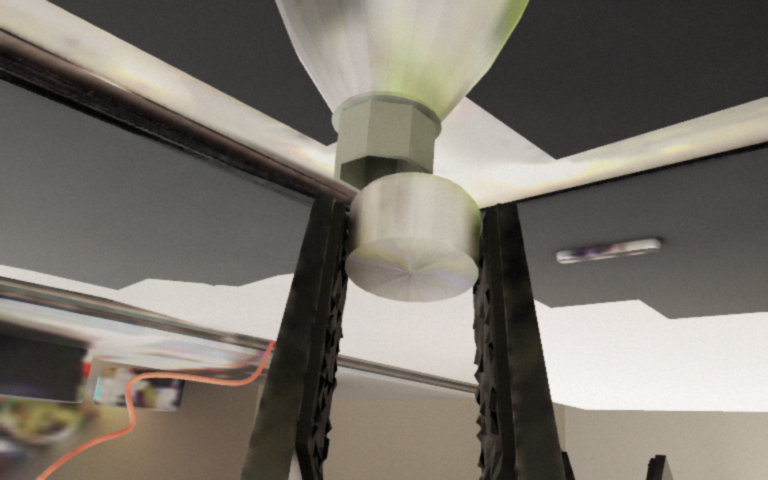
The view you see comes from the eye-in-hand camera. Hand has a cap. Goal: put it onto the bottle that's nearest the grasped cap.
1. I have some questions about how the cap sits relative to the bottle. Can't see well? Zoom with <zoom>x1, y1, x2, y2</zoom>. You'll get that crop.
<zoom>250, 80, 590, 420</zoom>
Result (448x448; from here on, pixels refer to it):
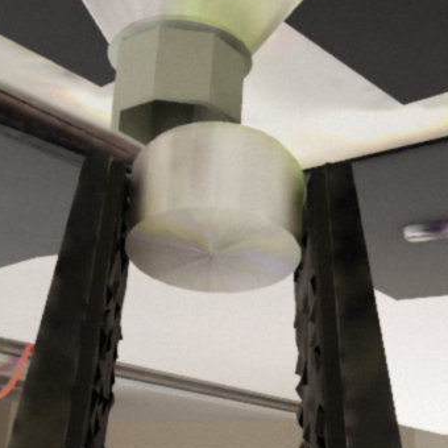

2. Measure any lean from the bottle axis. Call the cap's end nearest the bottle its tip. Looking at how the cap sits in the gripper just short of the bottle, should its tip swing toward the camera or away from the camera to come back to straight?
Its tip should swing 12° toward the camera.

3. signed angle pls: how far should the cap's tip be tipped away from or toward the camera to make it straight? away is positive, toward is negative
-12°

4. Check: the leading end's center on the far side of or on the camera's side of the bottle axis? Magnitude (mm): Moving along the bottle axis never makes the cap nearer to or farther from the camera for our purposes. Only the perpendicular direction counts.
camera's side, 0.1 mm

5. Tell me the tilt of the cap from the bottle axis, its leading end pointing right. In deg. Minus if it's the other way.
0

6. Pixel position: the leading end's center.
(217, 169)

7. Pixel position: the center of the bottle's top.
(174, 127)

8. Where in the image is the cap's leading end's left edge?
(135, 162)

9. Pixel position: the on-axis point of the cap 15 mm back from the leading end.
(212, 246)

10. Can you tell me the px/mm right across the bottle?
5.8

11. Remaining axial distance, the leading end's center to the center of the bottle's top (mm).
7.4 mm

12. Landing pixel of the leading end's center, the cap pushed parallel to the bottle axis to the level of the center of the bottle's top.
(220, 130)

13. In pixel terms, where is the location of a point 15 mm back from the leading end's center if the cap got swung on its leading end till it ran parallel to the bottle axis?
(212, 254)

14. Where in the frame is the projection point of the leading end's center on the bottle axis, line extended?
(171, 166)

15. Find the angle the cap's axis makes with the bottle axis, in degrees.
12°
